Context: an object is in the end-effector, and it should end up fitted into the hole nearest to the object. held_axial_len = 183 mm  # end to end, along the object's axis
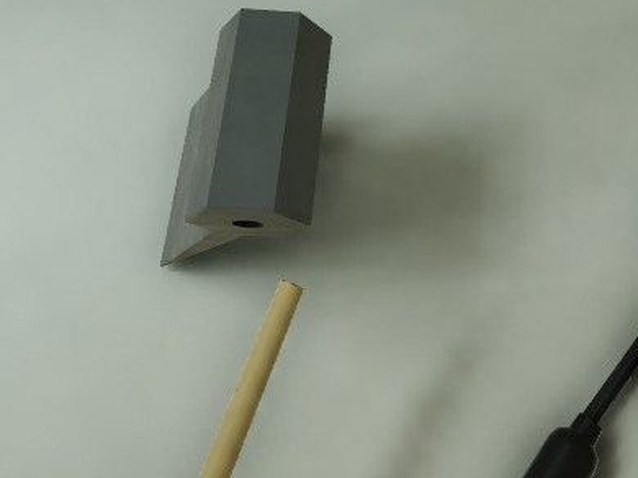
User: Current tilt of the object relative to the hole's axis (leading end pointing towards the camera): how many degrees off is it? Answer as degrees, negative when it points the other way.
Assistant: +12
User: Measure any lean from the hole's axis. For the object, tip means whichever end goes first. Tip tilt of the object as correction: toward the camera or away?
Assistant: As correction, the tip should be tilted 12° away from the camera.
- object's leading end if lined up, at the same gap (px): [240, 279]
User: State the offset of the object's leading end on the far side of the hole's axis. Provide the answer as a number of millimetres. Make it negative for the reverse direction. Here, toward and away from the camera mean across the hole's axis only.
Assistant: +2.4
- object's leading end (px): [292, 284]
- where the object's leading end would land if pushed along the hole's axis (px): [298, 230]
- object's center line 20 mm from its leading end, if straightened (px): [277, 412]
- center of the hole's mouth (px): [248, 224]
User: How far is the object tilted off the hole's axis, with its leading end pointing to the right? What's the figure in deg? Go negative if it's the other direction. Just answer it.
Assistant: +16
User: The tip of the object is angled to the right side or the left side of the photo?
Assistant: It is angled to the right side.
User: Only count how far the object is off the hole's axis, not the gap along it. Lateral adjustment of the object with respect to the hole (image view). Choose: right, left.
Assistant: Left
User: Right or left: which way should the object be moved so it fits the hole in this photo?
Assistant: left
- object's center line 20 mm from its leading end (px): [243, 405]
